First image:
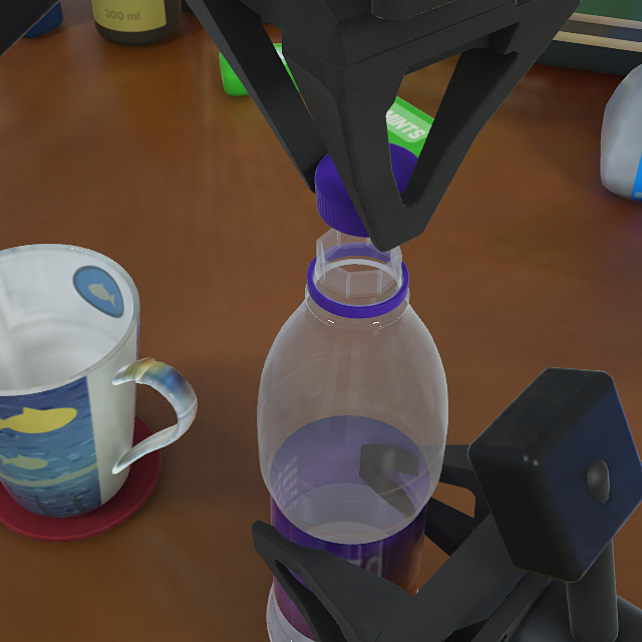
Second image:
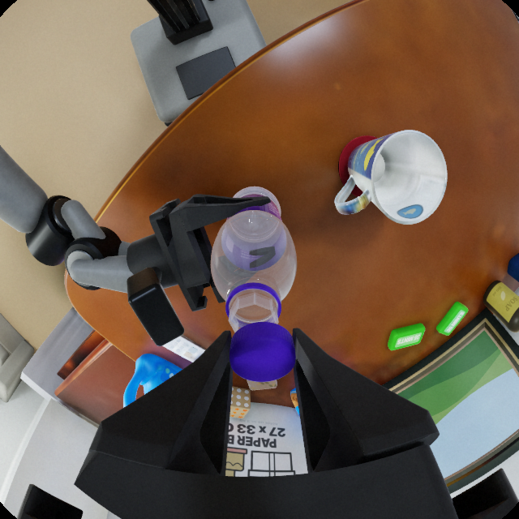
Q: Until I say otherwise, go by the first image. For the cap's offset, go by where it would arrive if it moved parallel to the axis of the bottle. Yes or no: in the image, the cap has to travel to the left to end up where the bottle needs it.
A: Yes
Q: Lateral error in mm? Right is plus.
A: 2.4 mm
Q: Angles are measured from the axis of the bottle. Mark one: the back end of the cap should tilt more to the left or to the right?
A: right
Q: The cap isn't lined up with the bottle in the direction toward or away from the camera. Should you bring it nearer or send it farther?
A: Nearer
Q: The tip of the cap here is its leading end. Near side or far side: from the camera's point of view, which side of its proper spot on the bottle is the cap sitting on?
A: Far side
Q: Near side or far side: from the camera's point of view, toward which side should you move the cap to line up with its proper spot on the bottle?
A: Near side
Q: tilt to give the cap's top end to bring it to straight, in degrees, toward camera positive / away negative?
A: -2°
